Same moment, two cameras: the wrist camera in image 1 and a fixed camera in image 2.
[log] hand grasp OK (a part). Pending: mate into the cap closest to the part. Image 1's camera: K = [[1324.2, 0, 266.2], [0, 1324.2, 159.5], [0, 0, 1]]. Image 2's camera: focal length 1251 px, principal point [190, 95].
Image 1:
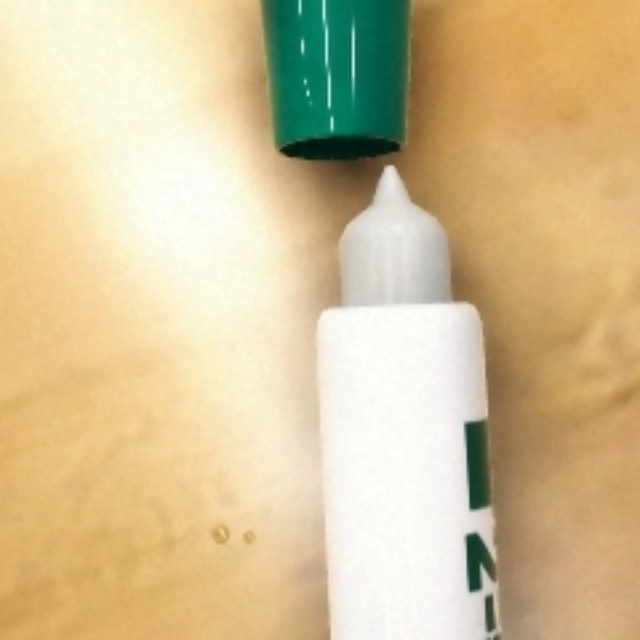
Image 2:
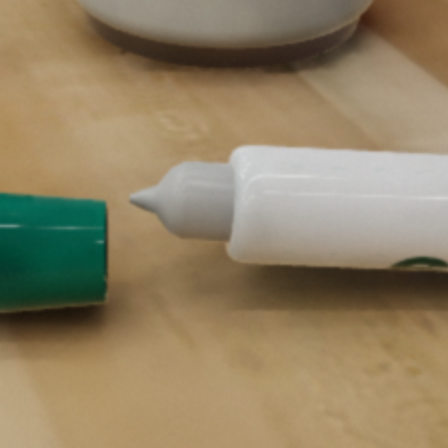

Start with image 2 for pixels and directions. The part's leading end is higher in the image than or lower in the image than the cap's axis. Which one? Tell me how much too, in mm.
higher, 7.8 mm

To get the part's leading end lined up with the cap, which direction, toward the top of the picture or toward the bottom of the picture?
down

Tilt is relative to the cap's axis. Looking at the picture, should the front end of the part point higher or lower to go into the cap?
lower

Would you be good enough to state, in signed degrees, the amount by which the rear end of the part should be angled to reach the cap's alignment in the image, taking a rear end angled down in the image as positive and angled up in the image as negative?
-3°

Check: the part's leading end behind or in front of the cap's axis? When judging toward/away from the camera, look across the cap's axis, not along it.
behind

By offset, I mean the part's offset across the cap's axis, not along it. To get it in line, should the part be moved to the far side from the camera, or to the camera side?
To the camera side, 1.9 mm.

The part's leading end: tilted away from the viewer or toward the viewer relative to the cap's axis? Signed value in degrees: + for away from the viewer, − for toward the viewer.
-3
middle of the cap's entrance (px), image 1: [340, 148]
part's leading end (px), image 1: [389, 166]
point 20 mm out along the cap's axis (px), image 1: [346, 325]
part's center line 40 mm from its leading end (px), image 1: [411, 546]
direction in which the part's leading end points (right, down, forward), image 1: [-0.04, -0.99, 0.13]
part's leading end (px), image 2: [129, 198]
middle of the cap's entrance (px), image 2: [106, 251]
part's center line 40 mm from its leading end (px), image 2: [394, 210]
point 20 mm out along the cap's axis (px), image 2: [242, 250]
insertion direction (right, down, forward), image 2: [-1.00, 0.00, -0.04]
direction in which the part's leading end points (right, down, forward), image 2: [-1.00, -0.05, -0.08]
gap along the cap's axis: 3.4 mm
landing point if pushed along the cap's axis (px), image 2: [106, 198]
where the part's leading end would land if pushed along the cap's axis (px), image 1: [388, 136]
